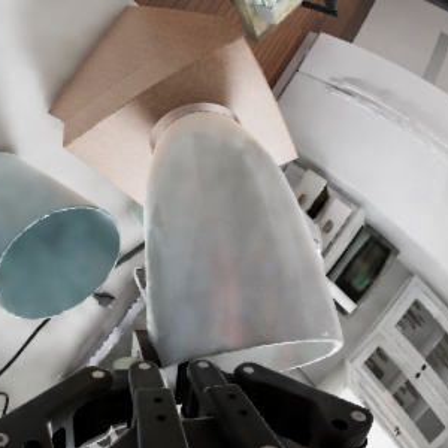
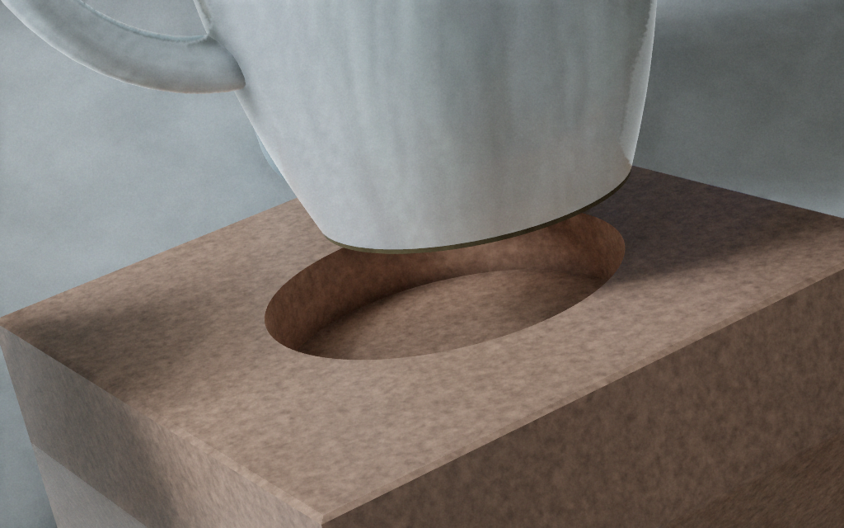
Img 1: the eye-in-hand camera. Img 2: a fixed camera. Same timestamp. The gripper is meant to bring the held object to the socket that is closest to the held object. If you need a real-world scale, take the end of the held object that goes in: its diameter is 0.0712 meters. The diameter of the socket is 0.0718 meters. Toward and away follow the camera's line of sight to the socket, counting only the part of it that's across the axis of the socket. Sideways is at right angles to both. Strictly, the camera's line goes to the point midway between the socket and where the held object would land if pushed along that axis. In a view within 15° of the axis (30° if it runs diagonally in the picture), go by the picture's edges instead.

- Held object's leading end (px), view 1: (200, 145)
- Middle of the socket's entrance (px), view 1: (197, 141)
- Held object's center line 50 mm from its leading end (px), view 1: (217, 202)
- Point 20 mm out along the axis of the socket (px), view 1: (203, 160)
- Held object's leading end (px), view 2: (475, 195)
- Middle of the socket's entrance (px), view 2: (443, 278)
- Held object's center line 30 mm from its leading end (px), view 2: (444, 46)
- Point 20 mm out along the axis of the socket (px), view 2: (422, 183)
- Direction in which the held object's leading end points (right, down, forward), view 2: [0.21, 0.92, 0.33]
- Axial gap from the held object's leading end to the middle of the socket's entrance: 14.9 mm
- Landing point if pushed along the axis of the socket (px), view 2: (491, 266)
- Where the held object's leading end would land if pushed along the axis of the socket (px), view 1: (196, 132)
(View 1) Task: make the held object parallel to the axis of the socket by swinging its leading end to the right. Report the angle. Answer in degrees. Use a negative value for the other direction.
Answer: -1
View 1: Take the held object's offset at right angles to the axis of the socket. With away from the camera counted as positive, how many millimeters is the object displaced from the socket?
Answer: -9.5 mm
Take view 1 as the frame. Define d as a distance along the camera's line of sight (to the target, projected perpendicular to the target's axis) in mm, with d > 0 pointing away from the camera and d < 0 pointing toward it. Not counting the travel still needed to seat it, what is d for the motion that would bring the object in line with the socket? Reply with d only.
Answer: 9.5
